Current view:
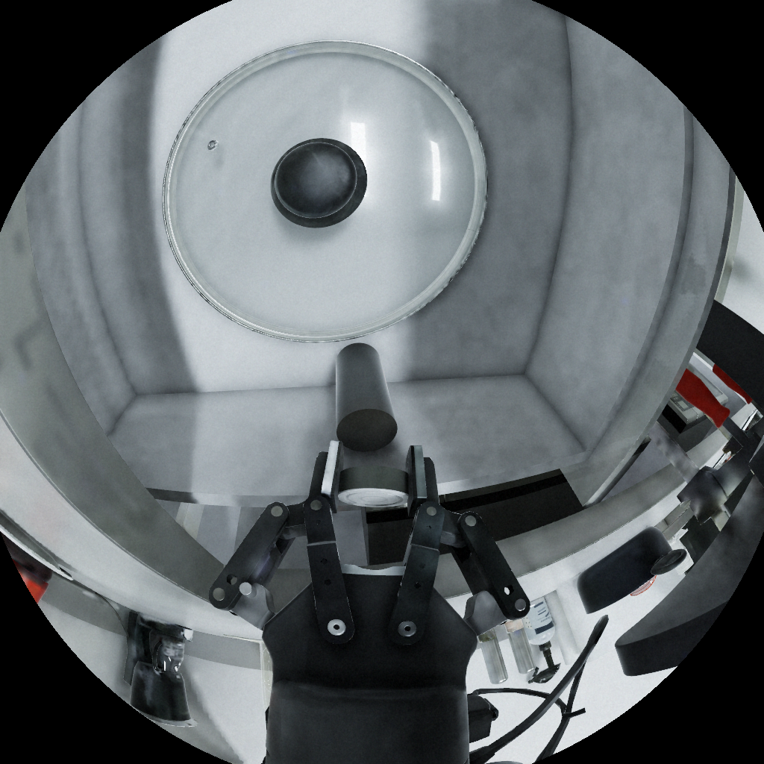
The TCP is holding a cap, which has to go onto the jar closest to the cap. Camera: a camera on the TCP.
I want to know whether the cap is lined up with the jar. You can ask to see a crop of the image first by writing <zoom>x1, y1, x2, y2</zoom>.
<zoom>290, 390, 450, 550</zoom>
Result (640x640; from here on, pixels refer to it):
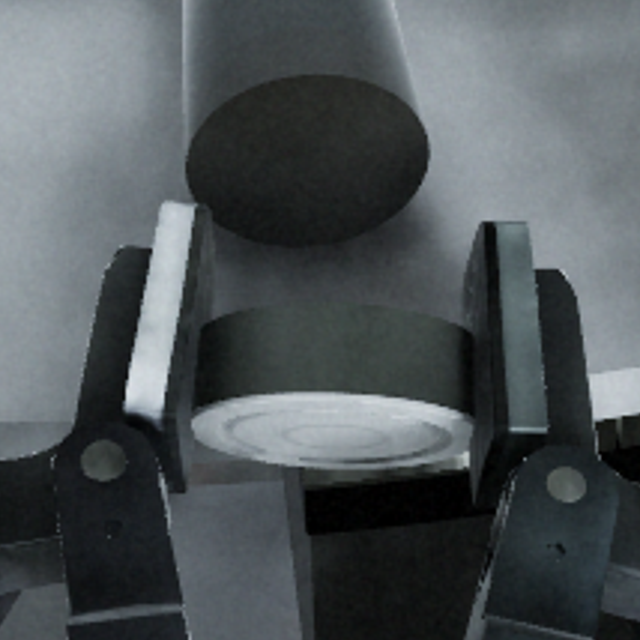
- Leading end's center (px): (337, 351)
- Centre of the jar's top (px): (308, 167)
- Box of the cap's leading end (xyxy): [194, 302, 481, 390]
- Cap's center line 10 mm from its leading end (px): (335, 418)
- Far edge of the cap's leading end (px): (349, 390)
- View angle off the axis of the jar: 46°
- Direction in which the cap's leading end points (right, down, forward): [0.02, -0.80, 0.61]
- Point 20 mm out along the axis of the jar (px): (321, 260)
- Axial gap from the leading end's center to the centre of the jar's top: 37 mm
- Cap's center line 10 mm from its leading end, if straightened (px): (346, 410)
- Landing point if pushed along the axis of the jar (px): (310, 167)
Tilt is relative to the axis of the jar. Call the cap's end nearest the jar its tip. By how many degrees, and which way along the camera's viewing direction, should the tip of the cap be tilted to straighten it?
17° away from the camera
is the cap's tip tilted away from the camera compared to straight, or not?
no
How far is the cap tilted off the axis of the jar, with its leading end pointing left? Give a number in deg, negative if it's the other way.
-10
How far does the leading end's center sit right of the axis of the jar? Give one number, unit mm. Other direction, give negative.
0
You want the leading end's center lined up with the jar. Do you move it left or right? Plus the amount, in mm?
0 mm
